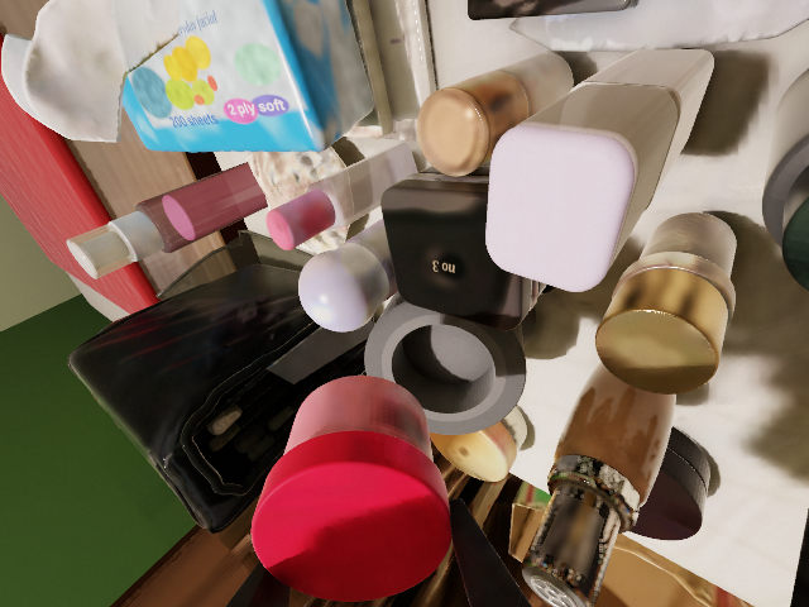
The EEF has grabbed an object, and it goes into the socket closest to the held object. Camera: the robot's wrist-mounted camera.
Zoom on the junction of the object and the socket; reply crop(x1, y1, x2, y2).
crop(230, 180, 640, 590)
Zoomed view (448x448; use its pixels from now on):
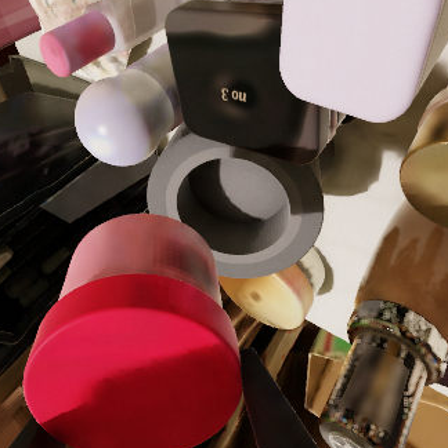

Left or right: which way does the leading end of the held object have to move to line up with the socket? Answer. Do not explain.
right

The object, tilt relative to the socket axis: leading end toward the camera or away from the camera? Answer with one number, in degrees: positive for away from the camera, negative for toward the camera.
5

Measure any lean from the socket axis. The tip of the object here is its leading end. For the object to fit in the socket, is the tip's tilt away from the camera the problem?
Yes
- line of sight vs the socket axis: 34 deg
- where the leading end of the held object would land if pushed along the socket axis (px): [184, 183]
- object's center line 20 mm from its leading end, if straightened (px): [123, 317]

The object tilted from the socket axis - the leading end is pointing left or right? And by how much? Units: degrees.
left, 14 deg

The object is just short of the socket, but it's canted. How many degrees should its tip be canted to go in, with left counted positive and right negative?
-14°
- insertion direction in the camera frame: [0.21, -0.39, 0.90]

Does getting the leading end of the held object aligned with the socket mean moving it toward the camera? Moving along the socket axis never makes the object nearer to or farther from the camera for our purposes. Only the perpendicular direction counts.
no

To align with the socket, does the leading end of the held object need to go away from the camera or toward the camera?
away
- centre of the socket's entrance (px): [231, 208]
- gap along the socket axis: 61.4 mm
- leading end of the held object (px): [144, 272]
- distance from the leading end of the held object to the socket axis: 25.0 mm
